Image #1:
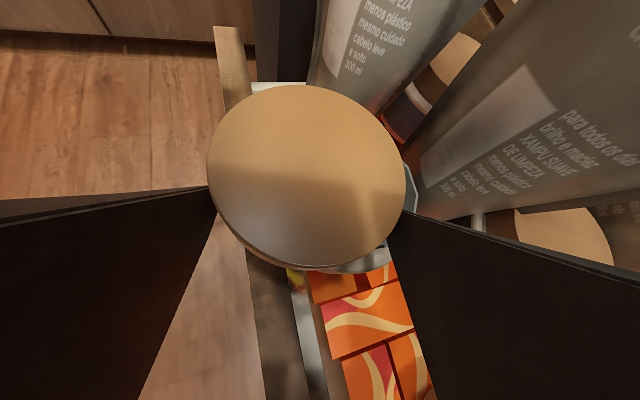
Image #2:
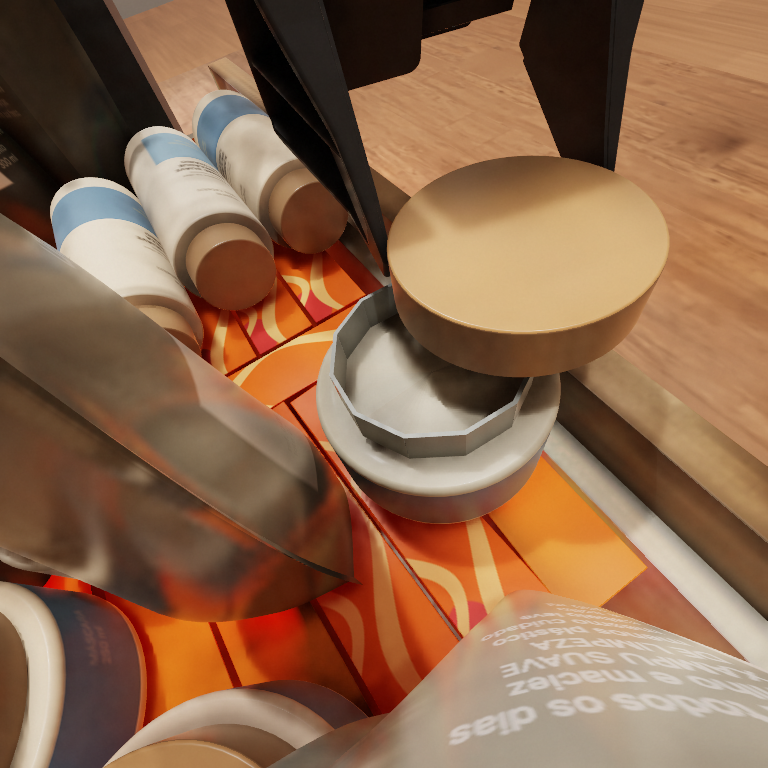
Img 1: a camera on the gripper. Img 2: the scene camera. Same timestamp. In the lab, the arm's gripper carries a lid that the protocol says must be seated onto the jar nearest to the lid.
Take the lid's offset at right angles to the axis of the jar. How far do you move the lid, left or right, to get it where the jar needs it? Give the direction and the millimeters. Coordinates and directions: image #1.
31.5 mm right
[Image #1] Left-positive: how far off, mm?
31.5 mm
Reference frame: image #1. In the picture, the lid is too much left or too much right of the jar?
Too much left
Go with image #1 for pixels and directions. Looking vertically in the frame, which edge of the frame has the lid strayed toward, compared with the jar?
The bottom edge
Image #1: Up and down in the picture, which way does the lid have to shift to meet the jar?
Up
